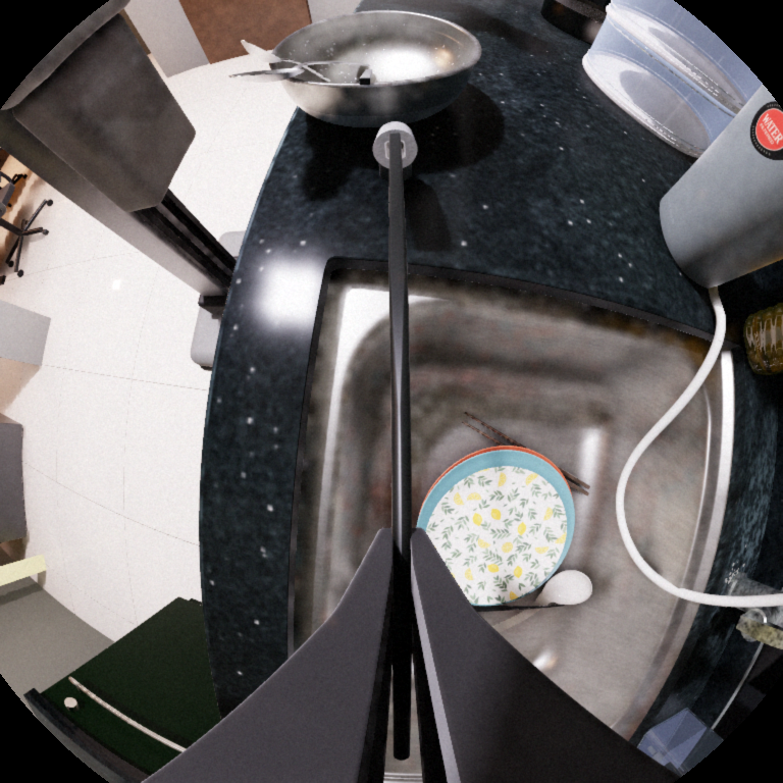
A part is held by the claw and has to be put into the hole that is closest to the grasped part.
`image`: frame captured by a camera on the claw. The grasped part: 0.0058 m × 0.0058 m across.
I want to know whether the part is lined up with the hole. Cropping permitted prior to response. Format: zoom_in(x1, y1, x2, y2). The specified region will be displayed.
zoom_in(350, 80, 460, 190)
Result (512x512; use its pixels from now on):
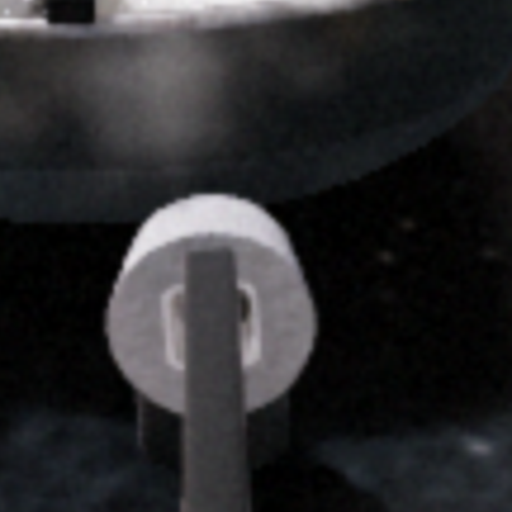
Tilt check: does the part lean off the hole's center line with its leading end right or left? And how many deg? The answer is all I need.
1 degree left
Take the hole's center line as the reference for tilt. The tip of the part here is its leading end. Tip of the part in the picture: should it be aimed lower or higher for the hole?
lower
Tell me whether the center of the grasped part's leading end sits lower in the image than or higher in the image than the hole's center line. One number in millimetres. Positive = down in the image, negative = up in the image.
-9
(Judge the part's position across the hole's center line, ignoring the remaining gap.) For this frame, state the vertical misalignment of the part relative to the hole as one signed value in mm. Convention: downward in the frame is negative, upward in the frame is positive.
+9 mm
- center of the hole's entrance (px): [211, 326]
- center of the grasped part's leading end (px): [211, 268]
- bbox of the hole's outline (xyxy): [167, 286, 255, 365]
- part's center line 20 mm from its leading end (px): [213, 339]
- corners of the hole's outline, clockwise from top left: [167, 292], [249, 286], [255, 360], [174, 365]
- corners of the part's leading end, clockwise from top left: [183, 248], [235, 244], [239, 287], [188, 291]
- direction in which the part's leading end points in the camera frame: [0.00, -0.92, 0.39]
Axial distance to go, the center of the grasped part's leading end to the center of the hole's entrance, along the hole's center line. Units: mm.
Hard to tell when looking along the axis: about 0 to 15 mm. A side view would settle it.
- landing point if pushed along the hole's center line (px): [211, 255]
